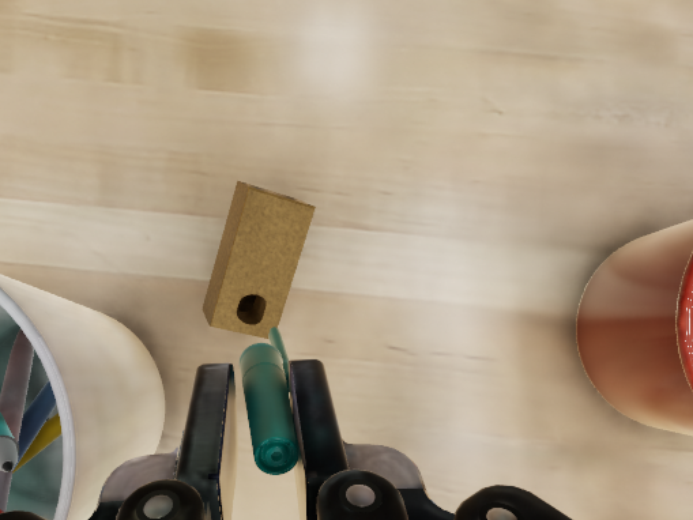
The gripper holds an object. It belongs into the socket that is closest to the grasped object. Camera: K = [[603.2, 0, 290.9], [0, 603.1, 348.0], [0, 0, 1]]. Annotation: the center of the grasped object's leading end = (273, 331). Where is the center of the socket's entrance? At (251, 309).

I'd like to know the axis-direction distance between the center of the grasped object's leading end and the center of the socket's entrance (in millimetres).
33 mm
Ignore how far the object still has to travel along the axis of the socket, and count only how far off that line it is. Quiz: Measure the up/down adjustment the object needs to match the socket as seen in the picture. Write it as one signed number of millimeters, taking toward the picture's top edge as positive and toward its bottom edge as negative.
-4 mm
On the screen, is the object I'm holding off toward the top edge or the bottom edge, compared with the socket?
top
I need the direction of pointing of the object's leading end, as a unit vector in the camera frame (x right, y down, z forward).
[-0.10, -0.38, 0.92]
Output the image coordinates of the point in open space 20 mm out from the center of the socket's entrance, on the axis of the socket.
(265, 329)
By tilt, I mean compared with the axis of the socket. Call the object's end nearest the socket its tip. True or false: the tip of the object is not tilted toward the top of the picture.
False
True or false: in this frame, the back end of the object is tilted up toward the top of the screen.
False
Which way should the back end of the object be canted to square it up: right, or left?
It should be canted right.
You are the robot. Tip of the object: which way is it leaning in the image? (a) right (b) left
a
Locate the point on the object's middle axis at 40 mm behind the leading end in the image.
(288, 403)
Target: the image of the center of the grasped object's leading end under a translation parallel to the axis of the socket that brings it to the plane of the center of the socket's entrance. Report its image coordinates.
(249, 298)
